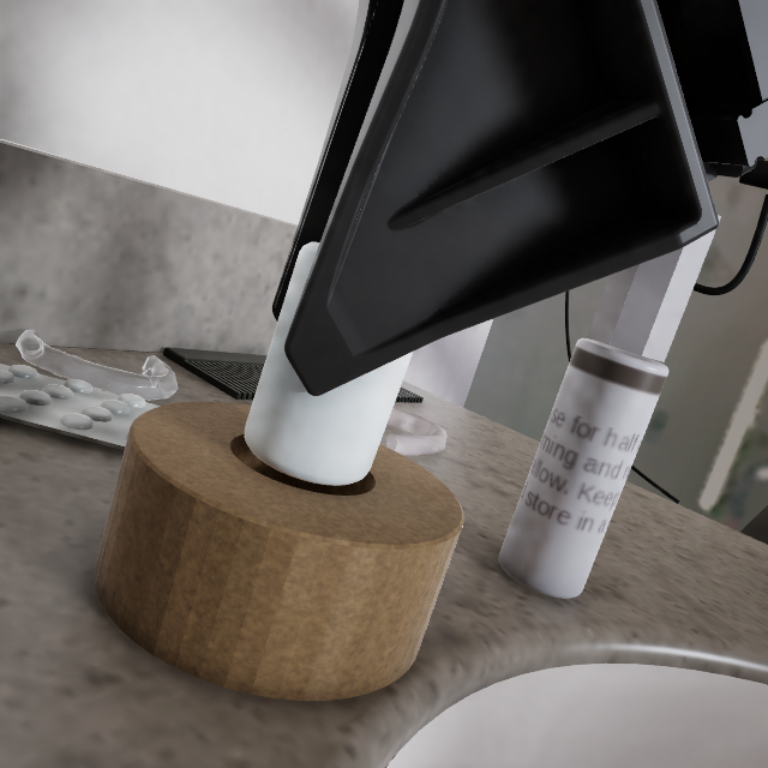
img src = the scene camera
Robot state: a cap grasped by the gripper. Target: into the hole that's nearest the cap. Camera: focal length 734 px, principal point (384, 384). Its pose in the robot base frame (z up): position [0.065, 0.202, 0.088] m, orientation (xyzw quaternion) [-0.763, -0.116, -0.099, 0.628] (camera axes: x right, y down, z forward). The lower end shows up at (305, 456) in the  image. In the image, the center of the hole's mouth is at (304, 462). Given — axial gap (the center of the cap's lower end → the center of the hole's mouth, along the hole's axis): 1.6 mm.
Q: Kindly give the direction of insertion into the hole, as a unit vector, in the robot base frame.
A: [0.00, 0.00, -1.00]

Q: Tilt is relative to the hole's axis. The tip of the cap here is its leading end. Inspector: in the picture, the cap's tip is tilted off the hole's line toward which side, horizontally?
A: Left

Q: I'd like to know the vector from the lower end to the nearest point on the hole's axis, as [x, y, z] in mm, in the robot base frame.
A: [0.0, 0.8, 0.0]

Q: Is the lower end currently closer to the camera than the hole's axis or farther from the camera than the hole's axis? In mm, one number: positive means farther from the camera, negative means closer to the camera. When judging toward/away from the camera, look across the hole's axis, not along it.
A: -0.8

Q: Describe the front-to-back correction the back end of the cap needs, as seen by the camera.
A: Leaning away from the camera

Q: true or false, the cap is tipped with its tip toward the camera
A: false
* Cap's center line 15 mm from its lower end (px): (325, 397)
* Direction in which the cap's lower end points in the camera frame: [-0.33, 0.91, 0.25]
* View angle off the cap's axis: 68 deg
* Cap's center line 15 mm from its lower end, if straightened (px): (323, 395)
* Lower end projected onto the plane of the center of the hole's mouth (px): (303, 462)
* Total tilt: 4 deg
